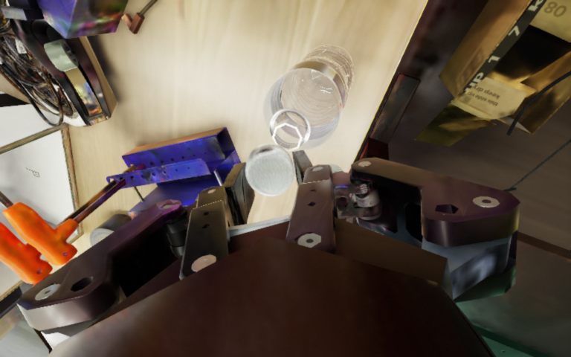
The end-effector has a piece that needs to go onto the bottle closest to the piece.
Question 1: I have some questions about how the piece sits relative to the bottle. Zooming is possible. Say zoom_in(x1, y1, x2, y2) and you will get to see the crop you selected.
zoom_in(220, 90, 320, 190)
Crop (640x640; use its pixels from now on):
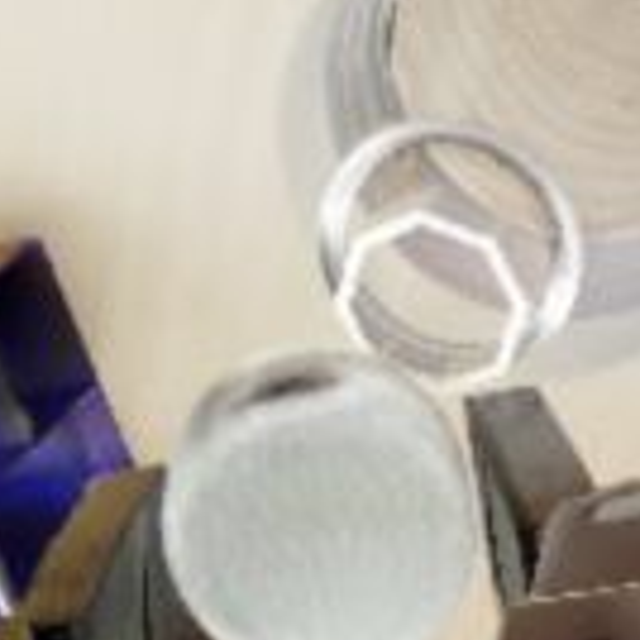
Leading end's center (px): (320, 491)
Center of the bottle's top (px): (429, 306)
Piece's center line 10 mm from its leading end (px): (315, 528)
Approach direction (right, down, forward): [0.26, -0.51, 0.82]
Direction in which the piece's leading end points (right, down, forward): [-0.02, -0.33, 0.94]
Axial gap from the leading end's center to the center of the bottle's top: 44.1 mm
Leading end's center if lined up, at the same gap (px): (298, 504)
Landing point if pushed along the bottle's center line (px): (448, 294)

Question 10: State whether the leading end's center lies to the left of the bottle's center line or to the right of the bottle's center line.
Right

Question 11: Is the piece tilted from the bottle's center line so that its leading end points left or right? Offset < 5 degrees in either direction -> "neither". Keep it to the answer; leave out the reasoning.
Left

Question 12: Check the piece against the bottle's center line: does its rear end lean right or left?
Right

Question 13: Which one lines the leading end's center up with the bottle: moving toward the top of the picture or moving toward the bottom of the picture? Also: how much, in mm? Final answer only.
1.6 mm down

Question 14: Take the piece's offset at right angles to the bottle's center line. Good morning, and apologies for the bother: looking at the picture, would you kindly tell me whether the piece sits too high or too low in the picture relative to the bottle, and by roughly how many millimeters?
Too high, by 1.6 mm

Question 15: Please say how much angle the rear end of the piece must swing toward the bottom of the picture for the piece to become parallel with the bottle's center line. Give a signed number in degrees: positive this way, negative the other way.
12

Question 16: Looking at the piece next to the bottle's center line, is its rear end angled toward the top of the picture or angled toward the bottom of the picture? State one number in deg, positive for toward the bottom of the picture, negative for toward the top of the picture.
-12
